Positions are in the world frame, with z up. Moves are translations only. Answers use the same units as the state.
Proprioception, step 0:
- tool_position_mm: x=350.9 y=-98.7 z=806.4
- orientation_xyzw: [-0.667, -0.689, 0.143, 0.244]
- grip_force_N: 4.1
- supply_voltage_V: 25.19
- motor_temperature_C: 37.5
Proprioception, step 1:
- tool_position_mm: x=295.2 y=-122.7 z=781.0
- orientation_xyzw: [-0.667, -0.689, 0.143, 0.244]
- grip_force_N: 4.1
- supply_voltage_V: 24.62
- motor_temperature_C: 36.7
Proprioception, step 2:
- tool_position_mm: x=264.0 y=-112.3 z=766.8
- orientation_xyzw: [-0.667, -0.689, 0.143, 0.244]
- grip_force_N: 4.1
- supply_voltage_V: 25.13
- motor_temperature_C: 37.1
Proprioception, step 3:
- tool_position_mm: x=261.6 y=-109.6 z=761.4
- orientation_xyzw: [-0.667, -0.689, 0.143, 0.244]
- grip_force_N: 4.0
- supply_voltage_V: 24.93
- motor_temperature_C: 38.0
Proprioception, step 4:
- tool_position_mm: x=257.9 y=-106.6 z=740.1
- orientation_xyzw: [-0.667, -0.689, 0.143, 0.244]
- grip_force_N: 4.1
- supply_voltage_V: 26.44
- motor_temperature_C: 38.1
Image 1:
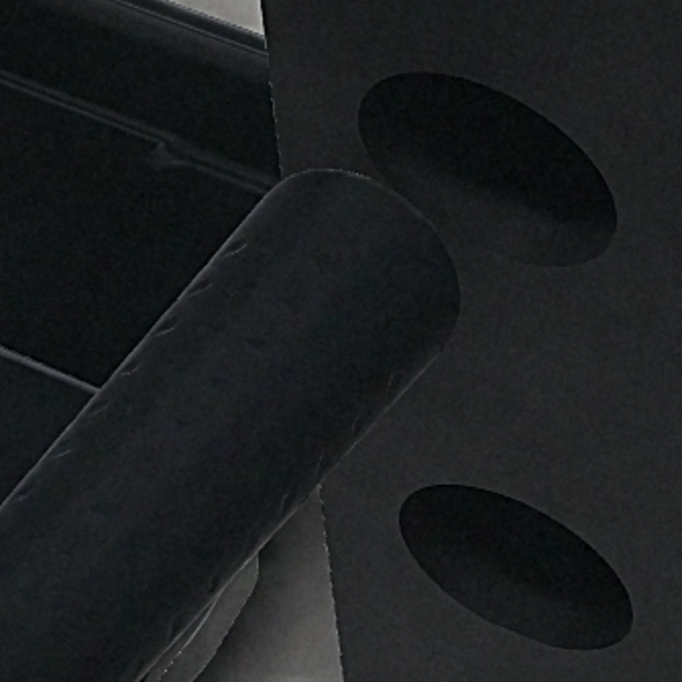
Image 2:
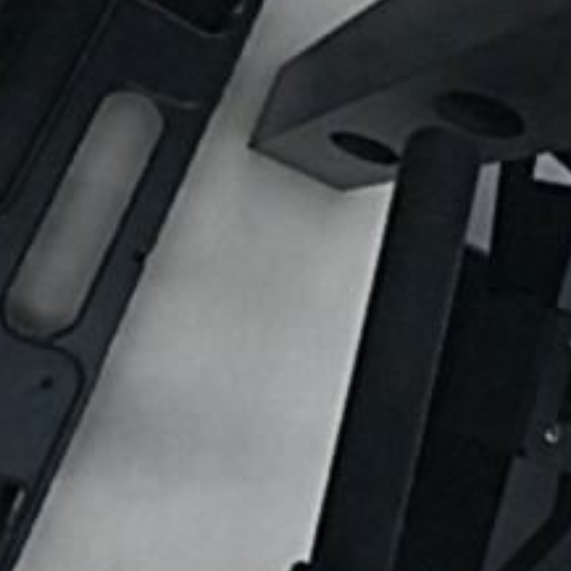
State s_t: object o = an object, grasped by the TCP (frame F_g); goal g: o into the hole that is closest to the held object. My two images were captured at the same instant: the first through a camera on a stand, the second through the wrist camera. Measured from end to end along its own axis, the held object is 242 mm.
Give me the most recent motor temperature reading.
38.1 C
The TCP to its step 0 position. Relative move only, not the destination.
x=93.0 y=7.9 z=66.3
